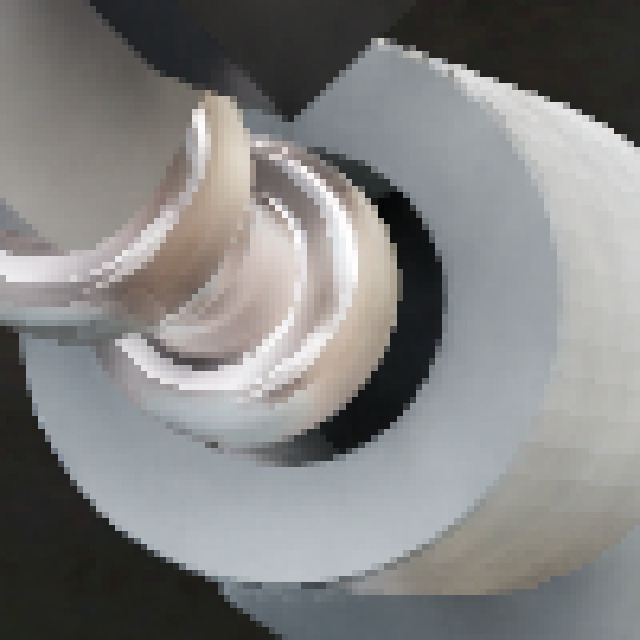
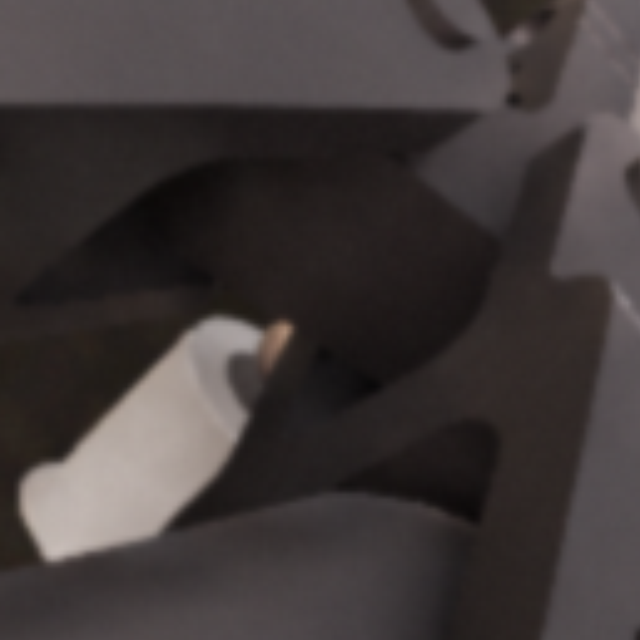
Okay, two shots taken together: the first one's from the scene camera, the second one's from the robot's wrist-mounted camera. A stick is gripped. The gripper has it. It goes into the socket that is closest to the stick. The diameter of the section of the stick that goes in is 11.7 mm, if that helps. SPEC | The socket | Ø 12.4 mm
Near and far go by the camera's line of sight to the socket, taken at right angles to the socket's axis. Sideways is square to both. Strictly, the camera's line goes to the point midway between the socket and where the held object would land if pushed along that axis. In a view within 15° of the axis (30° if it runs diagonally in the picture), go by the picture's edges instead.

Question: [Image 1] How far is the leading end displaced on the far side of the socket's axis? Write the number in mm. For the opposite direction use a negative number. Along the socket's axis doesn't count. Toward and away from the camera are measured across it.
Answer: 0

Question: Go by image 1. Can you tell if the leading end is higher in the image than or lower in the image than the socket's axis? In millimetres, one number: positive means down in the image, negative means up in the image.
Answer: 0

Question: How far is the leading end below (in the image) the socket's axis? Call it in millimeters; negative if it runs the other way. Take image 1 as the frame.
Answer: 0

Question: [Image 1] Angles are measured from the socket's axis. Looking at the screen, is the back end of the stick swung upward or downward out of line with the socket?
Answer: upward

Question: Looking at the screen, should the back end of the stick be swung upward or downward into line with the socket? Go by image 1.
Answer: downward

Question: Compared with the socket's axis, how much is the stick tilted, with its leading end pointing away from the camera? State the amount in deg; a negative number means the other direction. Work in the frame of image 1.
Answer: -5.6
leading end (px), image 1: [265, 307]
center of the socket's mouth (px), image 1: [289, 306]
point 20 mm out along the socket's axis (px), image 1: [127, 275]
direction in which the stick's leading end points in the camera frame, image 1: [0.14, 0.30, 0.94]
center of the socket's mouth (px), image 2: [273, 398]
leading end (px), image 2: [289, 384]
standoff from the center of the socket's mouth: 2 mm
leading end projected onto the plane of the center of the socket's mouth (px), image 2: [274, 398]
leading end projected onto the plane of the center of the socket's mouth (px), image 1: [282, 310]
